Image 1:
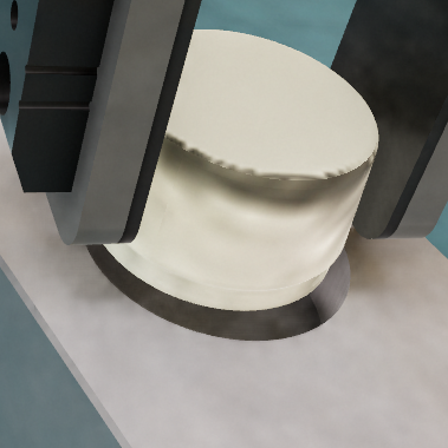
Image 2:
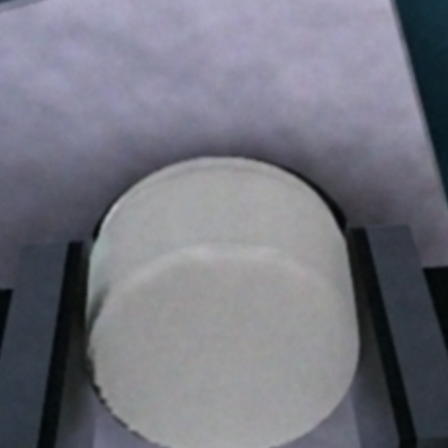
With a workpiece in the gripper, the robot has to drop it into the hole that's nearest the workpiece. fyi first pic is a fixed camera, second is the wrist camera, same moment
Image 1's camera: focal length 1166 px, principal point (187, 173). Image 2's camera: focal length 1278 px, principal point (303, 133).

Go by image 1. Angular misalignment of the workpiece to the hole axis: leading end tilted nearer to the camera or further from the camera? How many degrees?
0°
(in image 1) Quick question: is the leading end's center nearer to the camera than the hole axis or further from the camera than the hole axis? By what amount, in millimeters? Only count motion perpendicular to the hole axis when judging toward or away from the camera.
2 mm further
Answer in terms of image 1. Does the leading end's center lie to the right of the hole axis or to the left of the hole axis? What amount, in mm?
1 mm left
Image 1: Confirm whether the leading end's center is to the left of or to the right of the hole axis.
left
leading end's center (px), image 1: (211, 224)
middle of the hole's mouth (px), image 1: (217, 239)
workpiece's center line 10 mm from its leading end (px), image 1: (232, 159)
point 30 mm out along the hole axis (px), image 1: (291, 25)
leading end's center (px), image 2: (219, 260)
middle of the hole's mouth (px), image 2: (222, 271)
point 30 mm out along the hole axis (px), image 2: (232, 444)
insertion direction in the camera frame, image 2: [-0.09, -0.50, 0.86]
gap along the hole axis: 1 mm
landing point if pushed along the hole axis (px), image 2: (219, 257)
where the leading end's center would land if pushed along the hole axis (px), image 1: (209, 228)
